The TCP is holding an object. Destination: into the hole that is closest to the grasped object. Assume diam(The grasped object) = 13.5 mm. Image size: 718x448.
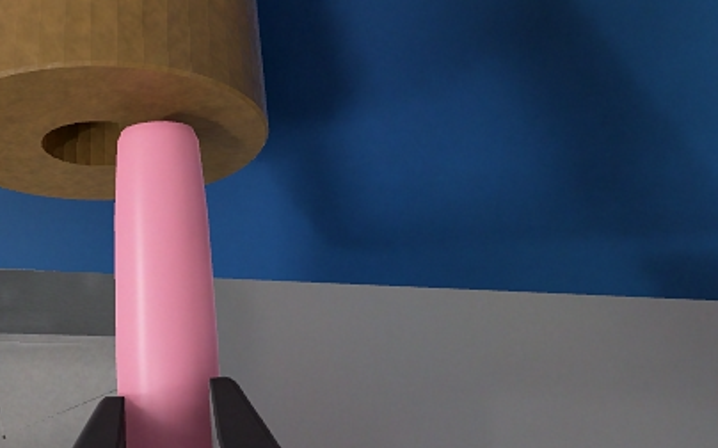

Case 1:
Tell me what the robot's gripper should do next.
Tilt the object's back end 8° nearer to the camera, pivoting on its leading end. Shift the object 9 mm to the left and 13 mm further from the camera. Then push it straight in.

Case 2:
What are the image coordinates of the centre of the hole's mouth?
(98, 144)

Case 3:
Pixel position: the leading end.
(157, 131)

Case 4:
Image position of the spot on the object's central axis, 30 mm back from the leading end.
(167, 350)

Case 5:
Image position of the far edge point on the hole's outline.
(100, 166)

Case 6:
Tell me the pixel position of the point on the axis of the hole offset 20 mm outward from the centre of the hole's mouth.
(96, 268)

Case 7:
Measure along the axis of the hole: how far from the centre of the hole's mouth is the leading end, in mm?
4 mm

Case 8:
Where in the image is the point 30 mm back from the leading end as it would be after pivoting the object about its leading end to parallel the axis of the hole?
(162, 347)

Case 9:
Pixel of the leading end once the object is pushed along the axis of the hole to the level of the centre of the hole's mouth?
(156, 109)
